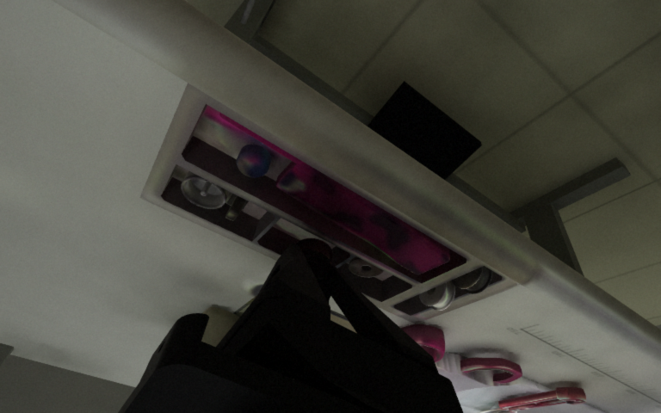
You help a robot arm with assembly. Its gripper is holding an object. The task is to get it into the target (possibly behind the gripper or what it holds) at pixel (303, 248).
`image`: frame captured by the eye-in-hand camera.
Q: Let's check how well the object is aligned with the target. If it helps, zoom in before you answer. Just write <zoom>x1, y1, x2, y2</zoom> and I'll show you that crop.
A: <zoom>210, 140, 390, 320</zoom>
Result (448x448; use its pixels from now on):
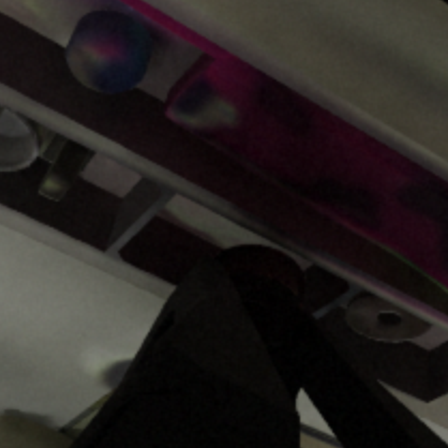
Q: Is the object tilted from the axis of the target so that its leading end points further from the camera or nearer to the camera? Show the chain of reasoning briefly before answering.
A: If it were straight, the object would be seen about 57° from end-on
It's seen about 46° from end-on
Its tail end leans 57 - 46 = 11° nearer to the camera, so its leading end points further from the camera
Answer: further
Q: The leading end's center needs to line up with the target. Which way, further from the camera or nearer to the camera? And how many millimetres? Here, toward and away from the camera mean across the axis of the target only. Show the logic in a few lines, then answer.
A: Leading end at (256,280), target at (233,270)
Gap along the axis ≈ 5.3 mm
Pushed straight in, it lands at (259,259)
Its miss has a component of 15.6 px nearer to the camera
Scale that way ≈ 2.66 px/mm
Offset = 15.6 / 2.66 = 5.9 mm
Answer: further, 5.9 mm
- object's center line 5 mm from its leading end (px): (252,298)
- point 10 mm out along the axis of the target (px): (225,310)
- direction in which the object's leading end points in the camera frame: [0.09, -0.61, 0.79]
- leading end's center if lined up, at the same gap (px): (229,291)
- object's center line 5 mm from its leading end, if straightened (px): (252,301)
